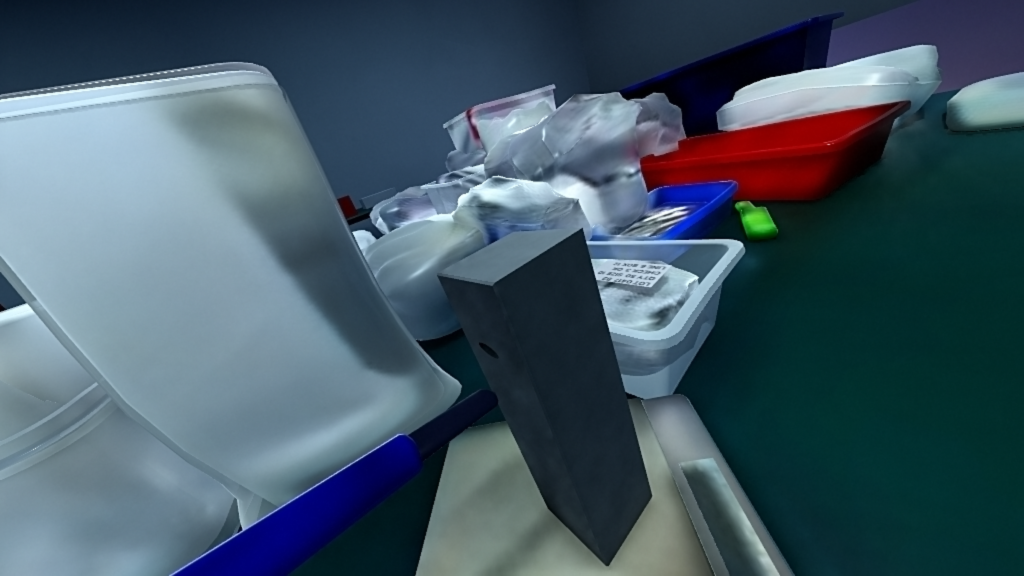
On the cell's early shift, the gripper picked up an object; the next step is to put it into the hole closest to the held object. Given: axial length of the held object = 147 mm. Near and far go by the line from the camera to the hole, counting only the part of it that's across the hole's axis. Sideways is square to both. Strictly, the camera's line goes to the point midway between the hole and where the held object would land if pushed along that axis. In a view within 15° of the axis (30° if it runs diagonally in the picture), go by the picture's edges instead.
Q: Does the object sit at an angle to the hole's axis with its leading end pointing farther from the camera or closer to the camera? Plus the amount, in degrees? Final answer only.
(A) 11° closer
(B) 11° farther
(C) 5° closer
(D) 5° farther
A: D
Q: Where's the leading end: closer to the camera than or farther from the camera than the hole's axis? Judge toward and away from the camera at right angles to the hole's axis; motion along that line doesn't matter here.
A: Closer
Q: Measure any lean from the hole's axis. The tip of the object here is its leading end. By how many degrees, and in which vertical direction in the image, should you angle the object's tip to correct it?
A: 6° up
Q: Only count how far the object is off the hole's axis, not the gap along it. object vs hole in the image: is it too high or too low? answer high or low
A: low
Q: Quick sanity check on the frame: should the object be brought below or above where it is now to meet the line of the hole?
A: Above
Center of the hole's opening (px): (488, 350)
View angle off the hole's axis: 71°
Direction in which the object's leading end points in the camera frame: [0.76, -0.36, 0.54]
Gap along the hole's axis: 7 mm
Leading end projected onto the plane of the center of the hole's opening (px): (516, 374)
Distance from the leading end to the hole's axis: 11 mm
